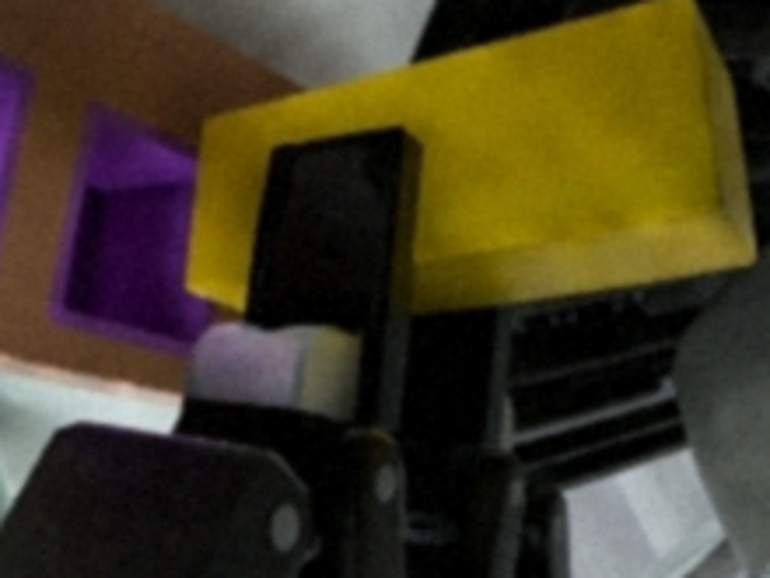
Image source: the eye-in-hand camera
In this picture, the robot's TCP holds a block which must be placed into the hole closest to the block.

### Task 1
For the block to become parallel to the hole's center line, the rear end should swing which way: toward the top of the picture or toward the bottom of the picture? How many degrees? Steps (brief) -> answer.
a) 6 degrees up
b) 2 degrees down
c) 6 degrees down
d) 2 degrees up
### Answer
Leading end at [245, 226]
50 mm back along its center line: [527, 175]
If it were straight, that would be at [512, 192]
The difference has a component of 15.7 px toward the top of the picture
At about 7.36 px/mm, that's 15.7 / 7.36 = 2.1 mm
Its rear end leans asin(2.1 / 50) = 2° that way, so its leading end points toward the bottom of the picture
Final answer: b

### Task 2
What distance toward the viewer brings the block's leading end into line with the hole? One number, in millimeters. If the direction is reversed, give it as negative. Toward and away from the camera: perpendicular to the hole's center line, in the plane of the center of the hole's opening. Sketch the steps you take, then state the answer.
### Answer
Leading end at [245, 226], hole at [149, 236]
Gap along the axis ≈ 7.5 mm
Pushed straight in, it lands at [214, 230]
Its miss has a component of 65.1 px away from the viewer
Scale that way ≈ 4.51 px/mm
Offset = 65.1 / 4.51 = 14.4 mm
Final answer: 14.4

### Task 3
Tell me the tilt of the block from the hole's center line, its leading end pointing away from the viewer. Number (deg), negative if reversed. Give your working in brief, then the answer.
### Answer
Leading end at [245, 226]
50 mm back along its center line: [527, 175]
If it were straight, that would be at [512, 192]
The difference has a component of 19.4 px away from the viewer
At about 3.37 px/mm, that's 19.4 / 3.37 = 5.8 mm
Its rear end leans asin(5.8 / 50) = 7° that way, so its leading end points toward the viewer
Final answer: -7

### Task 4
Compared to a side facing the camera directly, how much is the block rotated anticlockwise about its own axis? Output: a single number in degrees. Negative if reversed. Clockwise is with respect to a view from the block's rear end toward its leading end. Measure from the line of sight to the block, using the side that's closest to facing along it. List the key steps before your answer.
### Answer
Across its leading end, its midline runs from [237, 311] to [252, 147]
Square to the camera, that would run from [260, 312] to [230, 141]
So it's rolled about 23° clockwise
Final answer: -23

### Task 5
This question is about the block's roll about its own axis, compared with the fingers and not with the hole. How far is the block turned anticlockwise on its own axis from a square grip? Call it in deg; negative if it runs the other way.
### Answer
1

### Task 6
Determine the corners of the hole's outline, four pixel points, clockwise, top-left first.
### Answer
[97, 117], [224, 174], [200, 345], [61, 308]

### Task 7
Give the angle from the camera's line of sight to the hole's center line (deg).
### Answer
39 degrees

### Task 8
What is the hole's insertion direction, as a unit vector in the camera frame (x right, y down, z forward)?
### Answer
[-0.78, 0.19, 0.60]
